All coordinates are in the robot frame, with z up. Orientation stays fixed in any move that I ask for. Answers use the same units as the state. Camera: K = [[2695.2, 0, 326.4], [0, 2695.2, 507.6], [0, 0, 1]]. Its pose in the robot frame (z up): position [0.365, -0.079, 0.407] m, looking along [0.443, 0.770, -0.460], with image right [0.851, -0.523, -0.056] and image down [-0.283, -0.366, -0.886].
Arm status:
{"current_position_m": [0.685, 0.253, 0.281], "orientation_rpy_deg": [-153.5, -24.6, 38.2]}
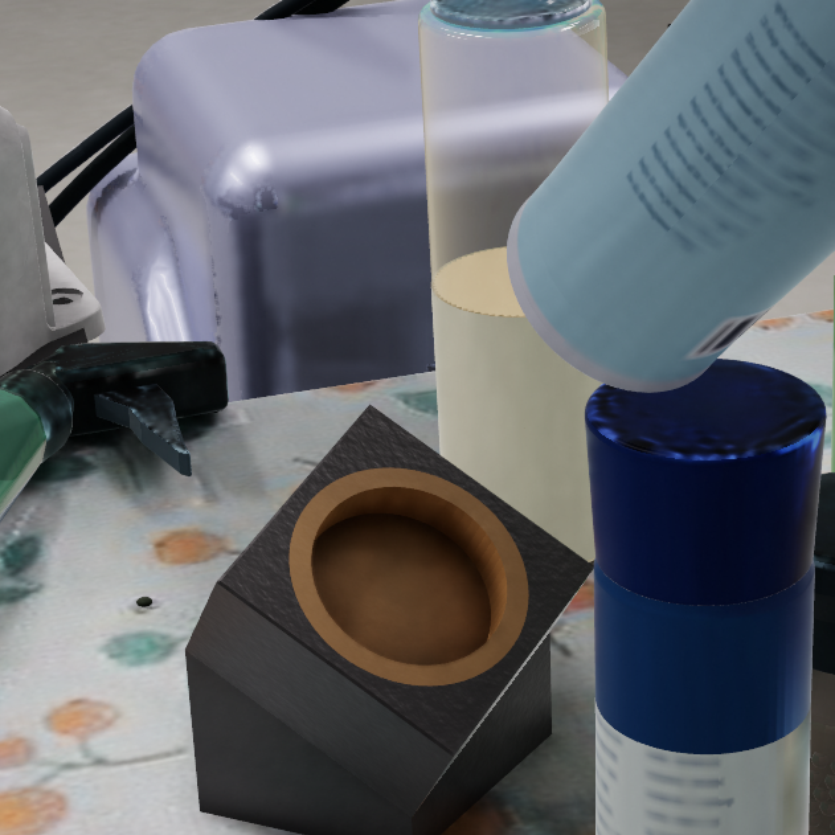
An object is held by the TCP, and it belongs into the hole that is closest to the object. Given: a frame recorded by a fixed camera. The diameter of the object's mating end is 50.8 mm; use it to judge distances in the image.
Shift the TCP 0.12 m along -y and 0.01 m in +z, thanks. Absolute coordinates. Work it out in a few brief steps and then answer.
Now at [0.685, 0.253, 0.281]
Move by [0.000, -0.120, 0.010]
x: 0.685 + 0.000 = 0.685
y: 0.253 - 0.120 = 0.133
z: 0.281 + 0.010 = 0.291
Answer: [0.685, 0.133, 0.291]
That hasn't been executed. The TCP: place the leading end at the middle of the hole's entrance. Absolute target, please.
[0.696, 0.356, 0.164]
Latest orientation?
[-153.5, -24.6, 38.2]
